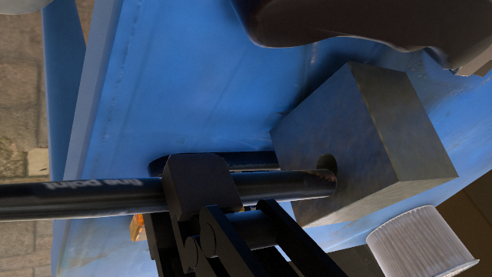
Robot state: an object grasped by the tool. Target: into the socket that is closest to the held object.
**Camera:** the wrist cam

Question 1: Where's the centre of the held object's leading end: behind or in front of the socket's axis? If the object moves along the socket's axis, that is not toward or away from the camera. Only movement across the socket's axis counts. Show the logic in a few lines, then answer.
Leading end at (328, 182), socket at (326, 168)
Gap along the axis ≈ 2.4 mm
Pushed straight in, it lands at (332, 182)
Its miss has a component of 5.2 px toward the viewer
Scale that way ≈ 1.82 px/mm
Offset = 5.2 / 1.82 = 2.9 mm
=> In front
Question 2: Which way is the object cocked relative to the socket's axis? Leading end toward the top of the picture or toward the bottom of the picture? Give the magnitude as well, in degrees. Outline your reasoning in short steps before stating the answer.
Leading end at (328, 182)
50 mm back along its center line: (217, 189)
If it were straight, that would be at (217, 190)
The difference has a component of 1.4 px toward the top of the picture
At about 3.15 px/mm, that's 1.4 / 3.15 = 0.4 mm
Its tail end leans asin(0.4 / 50) = 0° that way
=> 0°
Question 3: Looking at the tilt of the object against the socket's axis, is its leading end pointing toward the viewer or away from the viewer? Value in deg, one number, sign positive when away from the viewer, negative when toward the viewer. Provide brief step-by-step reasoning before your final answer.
Leading end at (328, 182)
50 mm back along its center line: (217, 189)
If it were straight, that would be at (217, 190)
The difference has a component of 0.1 px toward the viewer
At about 1.5 px/mm, that's 0.1 / 1.5 = 0.1 mm
Its tail end leans asin(0.1 / 50) = 0° that way
=> 0
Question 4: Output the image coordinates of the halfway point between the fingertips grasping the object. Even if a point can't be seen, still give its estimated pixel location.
(177, 170)
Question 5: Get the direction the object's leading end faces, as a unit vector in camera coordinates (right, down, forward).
[0.84, 0.03, 0.55]
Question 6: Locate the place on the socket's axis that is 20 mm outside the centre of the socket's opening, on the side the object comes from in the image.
(288, 169)
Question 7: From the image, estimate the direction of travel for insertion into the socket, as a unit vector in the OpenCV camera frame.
[0.84, 0.02, 0.55]
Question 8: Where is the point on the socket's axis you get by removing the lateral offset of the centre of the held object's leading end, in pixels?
(322, 168)
